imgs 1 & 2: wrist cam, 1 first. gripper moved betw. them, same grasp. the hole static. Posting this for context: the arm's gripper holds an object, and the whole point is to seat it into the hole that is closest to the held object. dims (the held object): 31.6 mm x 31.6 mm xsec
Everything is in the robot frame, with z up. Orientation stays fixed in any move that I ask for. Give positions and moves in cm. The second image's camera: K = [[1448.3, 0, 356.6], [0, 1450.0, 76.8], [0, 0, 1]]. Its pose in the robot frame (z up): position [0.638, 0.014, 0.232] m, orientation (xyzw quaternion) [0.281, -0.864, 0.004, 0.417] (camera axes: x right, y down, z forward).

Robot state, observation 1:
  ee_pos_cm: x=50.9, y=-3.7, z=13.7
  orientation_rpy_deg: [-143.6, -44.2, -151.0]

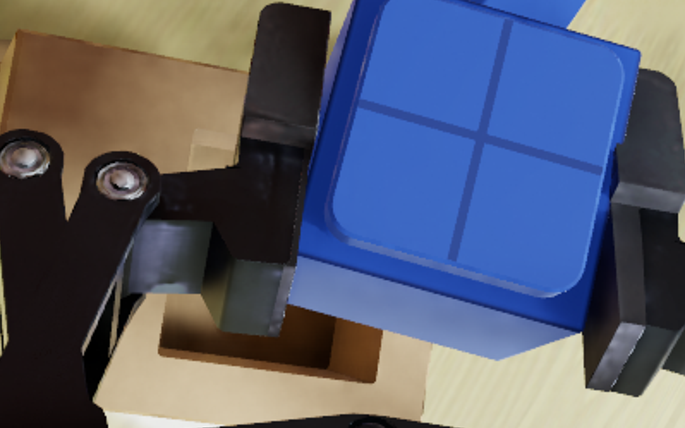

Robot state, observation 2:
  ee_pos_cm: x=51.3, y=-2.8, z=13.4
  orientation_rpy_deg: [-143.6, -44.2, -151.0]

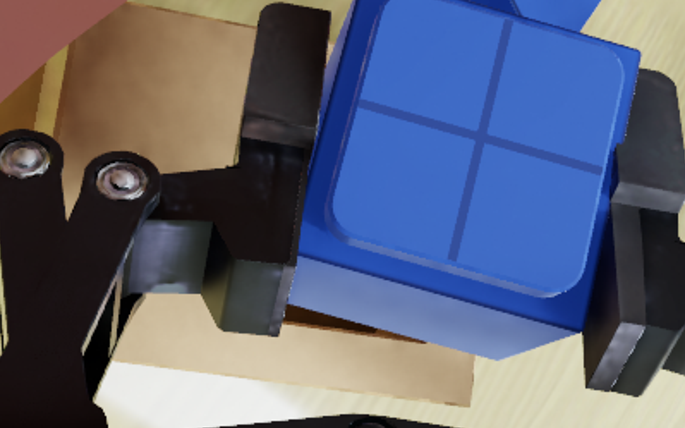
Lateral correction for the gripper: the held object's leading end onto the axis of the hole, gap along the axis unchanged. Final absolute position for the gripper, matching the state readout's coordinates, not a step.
x=51.3, y=-2.8, z=13.4
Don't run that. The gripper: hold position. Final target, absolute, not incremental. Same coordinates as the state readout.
x=51.3, y=-2.8, z=13.4
